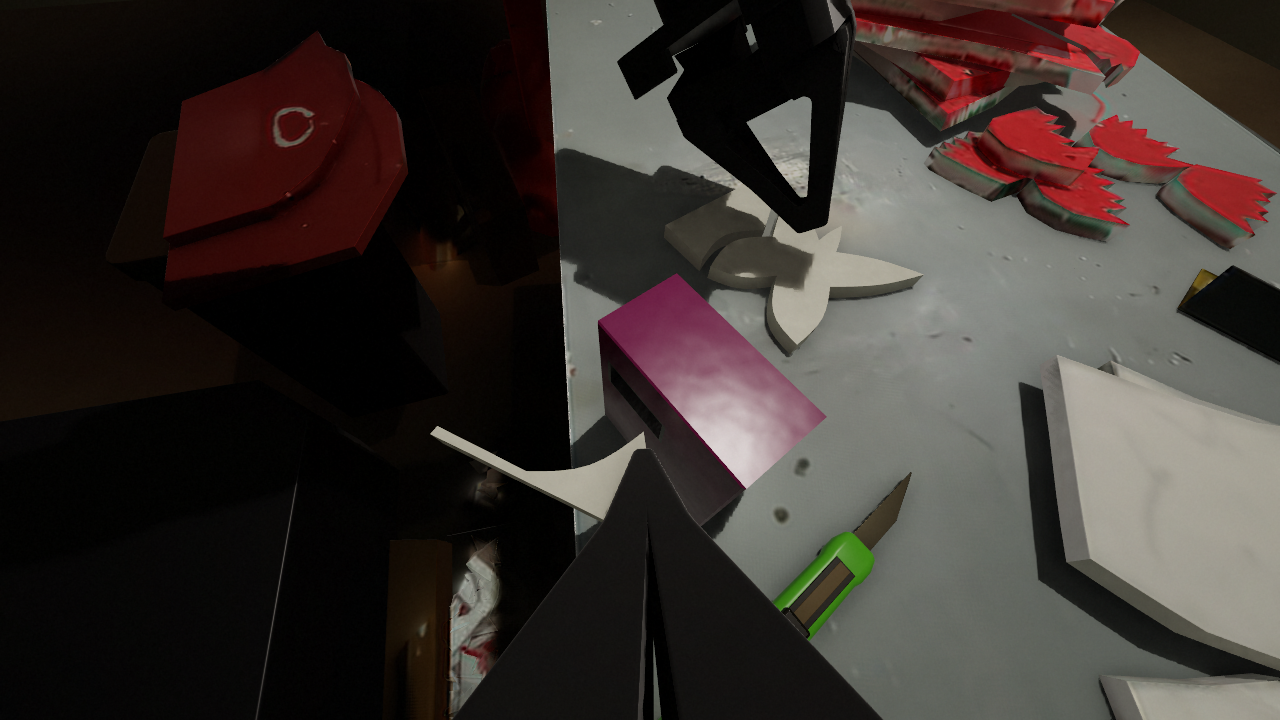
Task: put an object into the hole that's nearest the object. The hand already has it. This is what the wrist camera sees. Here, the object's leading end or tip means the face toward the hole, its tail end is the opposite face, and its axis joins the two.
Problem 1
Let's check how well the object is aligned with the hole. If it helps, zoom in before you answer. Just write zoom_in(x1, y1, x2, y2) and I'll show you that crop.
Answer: zoom_in(560, 340, 770, 550)
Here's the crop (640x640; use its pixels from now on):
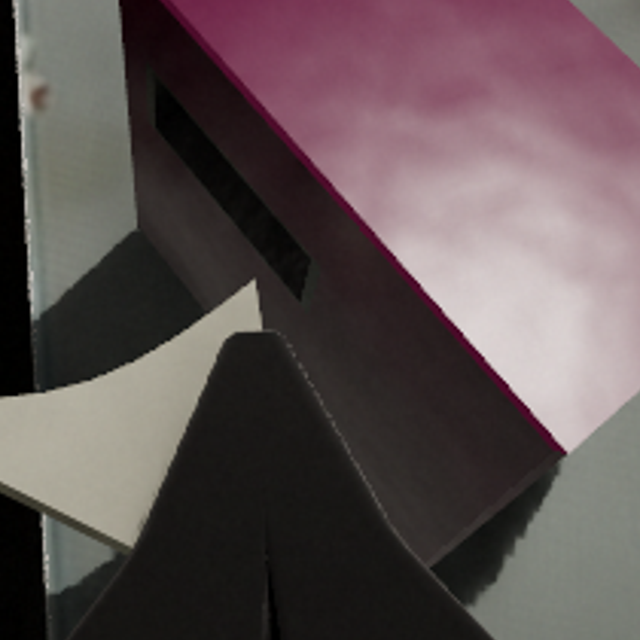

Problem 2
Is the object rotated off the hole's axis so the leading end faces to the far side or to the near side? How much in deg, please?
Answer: far side, 6°

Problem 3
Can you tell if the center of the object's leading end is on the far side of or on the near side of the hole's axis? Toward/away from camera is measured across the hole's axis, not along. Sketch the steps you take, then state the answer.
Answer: Leading end at (256, 294), hole at (227, 188)
Gap along the axis ≈ 6.0 mm
Pushed straight in, it lands at (303, 259)
Its miss has a component of 21.2 px to the near side
Scale that way ≈ 2.71 px/mm
Offset = 21.2 / 2.71 = 7.8 mm
=> near side

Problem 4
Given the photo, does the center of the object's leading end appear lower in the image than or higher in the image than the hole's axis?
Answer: lower

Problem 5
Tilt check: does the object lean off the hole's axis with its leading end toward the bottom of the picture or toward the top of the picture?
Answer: up

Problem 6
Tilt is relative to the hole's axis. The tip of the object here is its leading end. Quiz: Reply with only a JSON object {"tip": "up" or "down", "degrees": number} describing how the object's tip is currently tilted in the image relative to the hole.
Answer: {"tip": "up", "degrees": 26}

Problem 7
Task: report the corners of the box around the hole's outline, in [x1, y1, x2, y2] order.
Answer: [153, 72, 311, 302]

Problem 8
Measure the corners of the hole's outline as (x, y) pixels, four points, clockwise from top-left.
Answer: (153, 72), (311, 259), (300, 302), (155, 127)

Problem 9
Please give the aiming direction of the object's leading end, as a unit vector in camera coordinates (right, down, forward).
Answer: [0.42, -0.80, 0.44]

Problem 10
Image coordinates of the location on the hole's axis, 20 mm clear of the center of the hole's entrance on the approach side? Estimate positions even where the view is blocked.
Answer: (69, 299)

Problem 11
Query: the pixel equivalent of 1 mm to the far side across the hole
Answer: 2.6

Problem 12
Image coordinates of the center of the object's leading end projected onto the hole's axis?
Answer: (181, 220)

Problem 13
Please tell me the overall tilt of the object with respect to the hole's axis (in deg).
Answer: 27°
